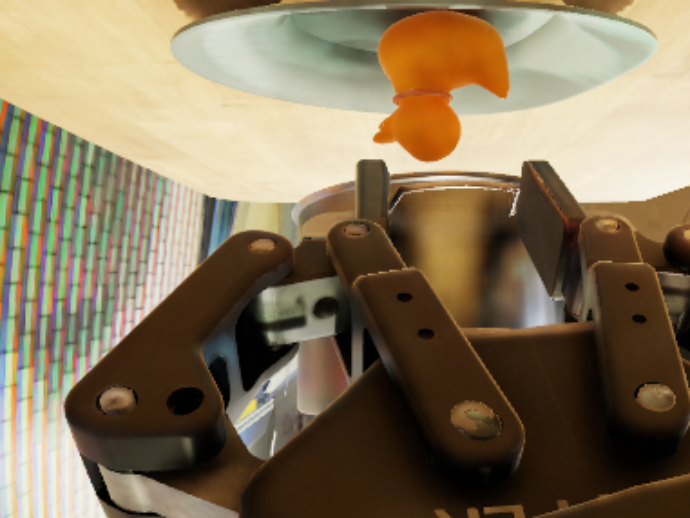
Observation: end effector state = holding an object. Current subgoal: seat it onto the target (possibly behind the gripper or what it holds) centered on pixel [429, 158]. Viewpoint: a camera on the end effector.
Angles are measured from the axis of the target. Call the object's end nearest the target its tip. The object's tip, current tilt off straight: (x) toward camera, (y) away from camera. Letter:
y
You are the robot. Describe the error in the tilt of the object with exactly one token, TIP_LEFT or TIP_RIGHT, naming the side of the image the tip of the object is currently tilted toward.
TIP_LEFT
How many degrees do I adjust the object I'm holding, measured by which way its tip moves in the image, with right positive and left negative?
2°
